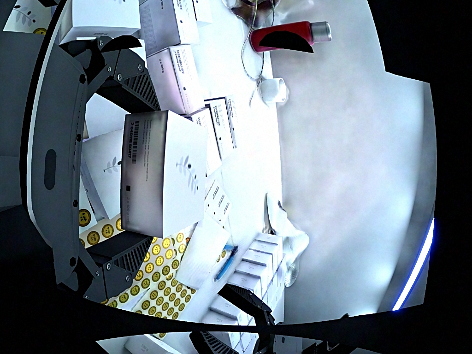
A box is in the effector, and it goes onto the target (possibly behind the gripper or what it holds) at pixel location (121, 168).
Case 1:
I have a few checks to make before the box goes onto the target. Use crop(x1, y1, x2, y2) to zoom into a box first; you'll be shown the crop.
crop(40, 60, 230, 250)
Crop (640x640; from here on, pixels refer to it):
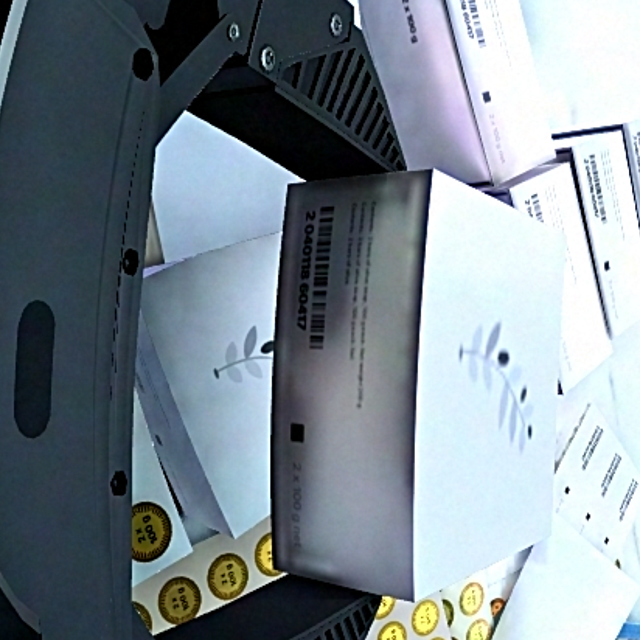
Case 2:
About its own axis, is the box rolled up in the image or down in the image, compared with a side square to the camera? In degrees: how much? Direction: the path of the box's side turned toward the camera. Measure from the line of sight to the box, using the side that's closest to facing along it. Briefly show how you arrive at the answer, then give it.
Across its leading end, its midline runs from [365, 541] to [379, 214]
Square to the camera, that would run from [362, 542] to [382, 215]
So it's rolled about 2° down in the image
Answer: down, 2°
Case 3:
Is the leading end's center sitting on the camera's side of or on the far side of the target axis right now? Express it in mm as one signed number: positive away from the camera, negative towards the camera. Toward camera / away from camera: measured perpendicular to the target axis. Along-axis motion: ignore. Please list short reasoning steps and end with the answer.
Leading end at [367, 378], target at [273, 367]
Gap along the axis ≈ 70.3 mm
Pushed straight on, it lands at [257, 367]
Its miss has a component of 15.7 px towards the camera
Scale that way ≈ 2.19 px/mm
Offset = 15.7 / 2.19 = 7.2 mm
Answer: -7.2
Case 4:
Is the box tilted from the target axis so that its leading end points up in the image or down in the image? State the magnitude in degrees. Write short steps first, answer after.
Leading end at [367, 378]
30 mm back along its center line: [450, 383]
If it were straight, that would be at [432, 384]
The difference has a component of 2.8 px up in the image
At about 3.52 px/mm, that's 2.8 / 3.52 = 0.8 mm
Its rear end leans asin(0.8 / 30) = 2° that way, so its leading end points down in the image
Answer: down, 2°
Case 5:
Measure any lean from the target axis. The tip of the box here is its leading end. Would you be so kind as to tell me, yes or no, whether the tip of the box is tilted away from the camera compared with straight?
No
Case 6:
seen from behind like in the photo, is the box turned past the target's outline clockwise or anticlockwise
clockwise
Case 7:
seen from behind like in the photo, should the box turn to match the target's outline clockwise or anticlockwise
anticlockwise
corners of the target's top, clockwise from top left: [130, 282], [323, 204], [391, 432], [234, 541]
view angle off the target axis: 31°
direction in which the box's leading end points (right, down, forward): [-0.97, -0.06, 0.24]
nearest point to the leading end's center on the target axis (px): [385, 377]
